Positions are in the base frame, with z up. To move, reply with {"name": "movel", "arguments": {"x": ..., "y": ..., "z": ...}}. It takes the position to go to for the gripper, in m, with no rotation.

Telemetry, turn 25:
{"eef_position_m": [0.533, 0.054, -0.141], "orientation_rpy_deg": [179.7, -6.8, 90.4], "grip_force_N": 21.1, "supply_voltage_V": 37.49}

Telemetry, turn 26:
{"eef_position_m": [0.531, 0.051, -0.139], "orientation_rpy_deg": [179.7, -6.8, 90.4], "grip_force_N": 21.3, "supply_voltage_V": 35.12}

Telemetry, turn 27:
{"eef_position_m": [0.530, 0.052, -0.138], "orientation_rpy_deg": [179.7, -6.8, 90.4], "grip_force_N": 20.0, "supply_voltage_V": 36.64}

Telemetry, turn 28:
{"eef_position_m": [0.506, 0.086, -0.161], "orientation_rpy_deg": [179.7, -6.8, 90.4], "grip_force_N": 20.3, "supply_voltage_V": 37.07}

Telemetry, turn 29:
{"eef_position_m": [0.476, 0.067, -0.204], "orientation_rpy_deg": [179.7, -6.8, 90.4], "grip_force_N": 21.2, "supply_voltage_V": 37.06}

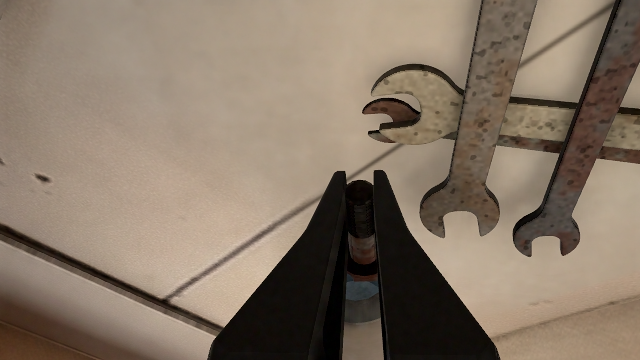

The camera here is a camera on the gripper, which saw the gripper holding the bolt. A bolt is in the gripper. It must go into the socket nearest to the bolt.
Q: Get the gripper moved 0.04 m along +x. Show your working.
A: Now at [0.476, 0.067, -0.204]
Move by [0.040, 0.000, 0.000]
x: 0.476 + 0.040 = 0.516
y: 0.067 + 0.000 = 0.067
z: -0.204 + 0.000 = -0.204
Answer: {"name": "movel", "arguments": {"x": 0.516, "y": 0.067, "z": -0.204}}
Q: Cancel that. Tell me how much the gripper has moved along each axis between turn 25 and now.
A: [-0.057, 0.013, -0.063]
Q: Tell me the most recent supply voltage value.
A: 37.06 V
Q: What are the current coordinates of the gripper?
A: [0.476, 0.067, -0.204]
